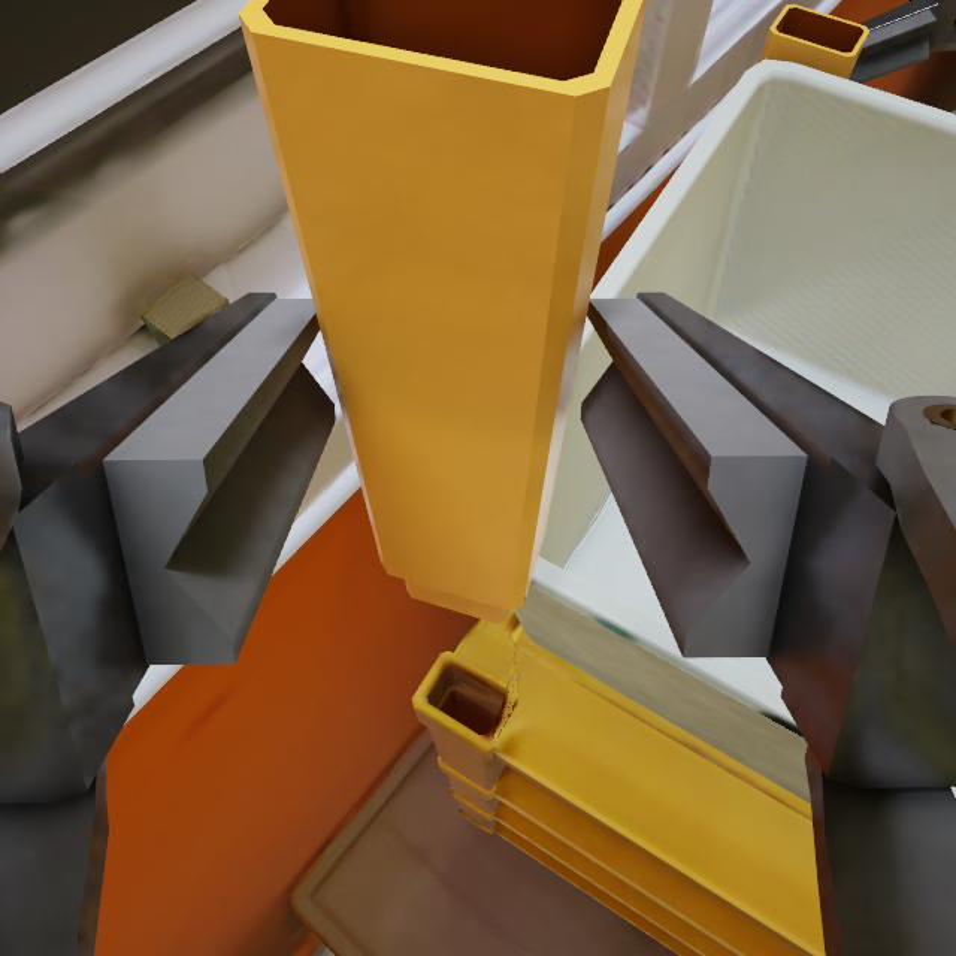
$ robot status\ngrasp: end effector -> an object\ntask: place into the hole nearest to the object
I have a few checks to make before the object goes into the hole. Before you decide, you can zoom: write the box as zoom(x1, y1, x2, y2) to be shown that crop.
zoom(220, 280, 730, 790)
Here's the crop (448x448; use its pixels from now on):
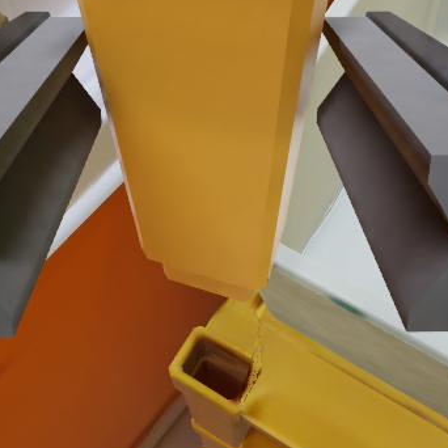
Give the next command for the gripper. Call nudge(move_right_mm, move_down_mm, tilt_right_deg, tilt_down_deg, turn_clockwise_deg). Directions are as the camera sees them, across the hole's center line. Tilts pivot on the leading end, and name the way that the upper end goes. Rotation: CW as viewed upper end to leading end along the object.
nudge(-3.1, 3.7, -1, 2, 14)
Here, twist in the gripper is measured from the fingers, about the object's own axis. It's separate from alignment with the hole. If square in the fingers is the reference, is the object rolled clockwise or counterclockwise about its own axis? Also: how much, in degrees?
Clockwise, 19°
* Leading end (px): (214, 265)
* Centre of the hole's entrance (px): (215, 368)
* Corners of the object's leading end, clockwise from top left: (181, 228), (265, 253), (250, 304), (162, 277)
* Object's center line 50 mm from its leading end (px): (212, 180)
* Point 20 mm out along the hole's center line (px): (214, 358)
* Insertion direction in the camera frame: [0.01, 0.47, 0.88]
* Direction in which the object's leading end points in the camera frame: [-0.01, 0.50, 0.87]
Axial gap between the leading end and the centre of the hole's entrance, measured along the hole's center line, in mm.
Unclear from nearly end-on: probably 108 to 140 mm. A look from the side would settle it.
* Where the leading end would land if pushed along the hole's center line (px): (222, 360)
